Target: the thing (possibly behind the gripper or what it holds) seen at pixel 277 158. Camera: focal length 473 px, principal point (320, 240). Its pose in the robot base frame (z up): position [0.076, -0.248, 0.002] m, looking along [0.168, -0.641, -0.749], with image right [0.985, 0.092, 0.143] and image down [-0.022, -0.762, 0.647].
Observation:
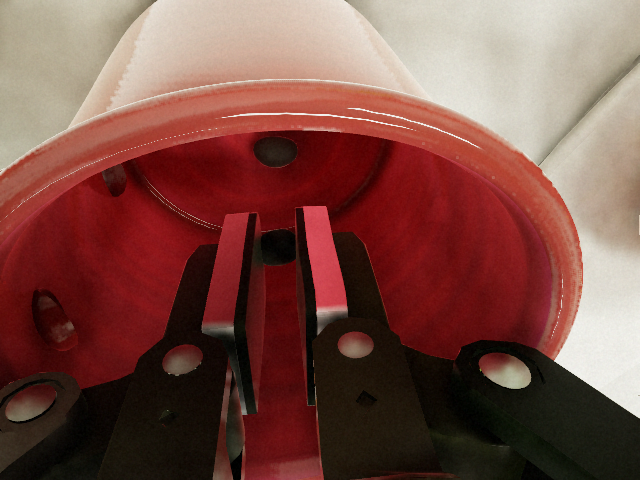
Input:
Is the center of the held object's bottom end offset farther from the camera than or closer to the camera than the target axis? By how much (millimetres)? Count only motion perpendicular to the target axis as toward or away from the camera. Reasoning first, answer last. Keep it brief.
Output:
Leading end at (277, 241), target at (277, 158)
Gap along the axis ≈ 32.3 mm
Pushed straight on, it lands at (269, 166)
Its miss has a component of 6.7 px farther from the camera
Scale that way ≈ 3.14 px/mm
Offset = 6.7 / 3.14 = 2.1 mm
Answer: 2.1 mm farther
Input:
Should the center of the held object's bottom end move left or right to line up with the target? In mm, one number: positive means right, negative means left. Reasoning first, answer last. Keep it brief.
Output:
Leading end at (277, 241), target at (277, 158)
Gap along the axis ≈ 32.3 mm
Pushed straight on, it lands at (269, 166)
Its miss has a component of 9.2 px left
Scale that way ≈ 3.63 px/mm
Offset = 9.2 / 3.63 = 2.5 mm
Answer: 2.5
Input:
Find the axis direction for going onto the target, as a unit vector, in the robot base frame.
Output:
[0.00, 0.00, -1.00]
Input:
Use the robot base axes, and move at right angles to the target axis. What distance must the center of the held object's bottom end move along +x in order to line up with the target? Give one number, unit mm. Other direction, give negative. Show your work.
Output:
Move right ≈ 2.5 mm, along [0.99, 0.14, 0.00]
Move farther from the camera ≈ -2.1 mm, along [0.14, -0.99, 0.00]
x: 2.5 × 0.99 + -2.1 × 0.14 = 2.2 mm
Answer: 2.2
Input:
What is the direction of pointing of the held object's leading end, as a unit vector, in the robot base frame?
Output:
[0.00, 0.03, -1.00]
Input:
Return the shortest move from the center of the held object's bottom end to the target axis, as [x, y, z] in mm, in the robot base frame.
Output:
[2.2, 2.5, 0.0]
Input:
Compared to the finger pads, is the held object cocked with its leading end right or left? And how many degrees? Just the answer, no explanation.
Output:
4° left
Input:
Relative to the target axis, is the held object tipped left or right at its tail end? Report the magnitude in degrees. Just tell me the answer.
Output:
0°
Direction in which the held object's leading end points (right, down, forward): [-0.14, -0.67, 0.73]
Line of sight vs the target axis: 31°
